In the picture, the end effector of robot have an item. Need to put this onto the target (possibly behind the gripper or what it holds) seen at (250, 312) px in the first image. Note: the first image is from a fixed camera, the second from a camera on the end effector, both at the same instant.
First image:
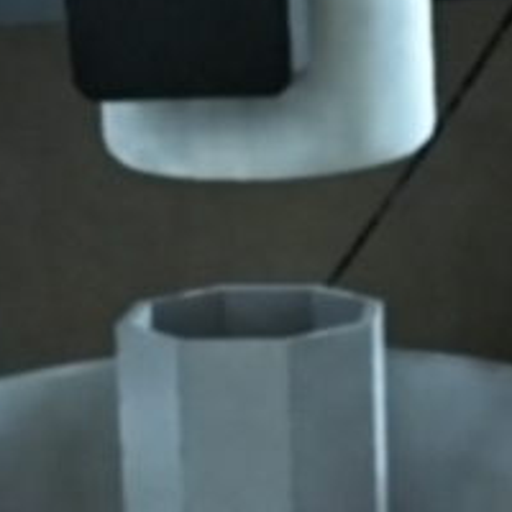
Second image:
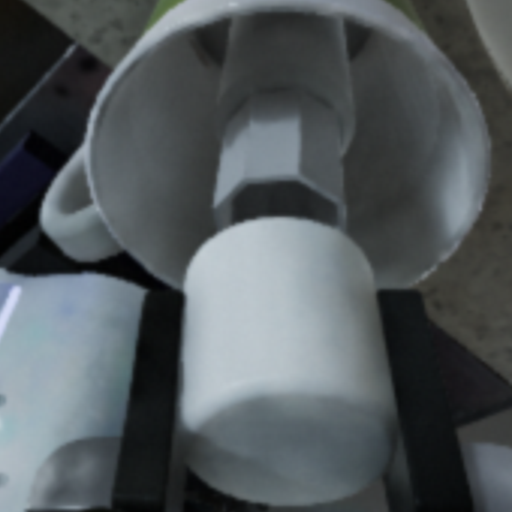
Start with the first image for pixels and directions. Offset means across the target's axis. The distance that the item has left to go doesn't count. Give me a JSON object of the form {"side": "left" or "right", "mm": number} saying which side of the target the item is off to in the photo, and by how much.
{"side": "right", "mm": 2.8}
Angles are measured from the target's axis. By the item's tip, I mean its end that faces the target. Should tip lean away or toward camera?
toward
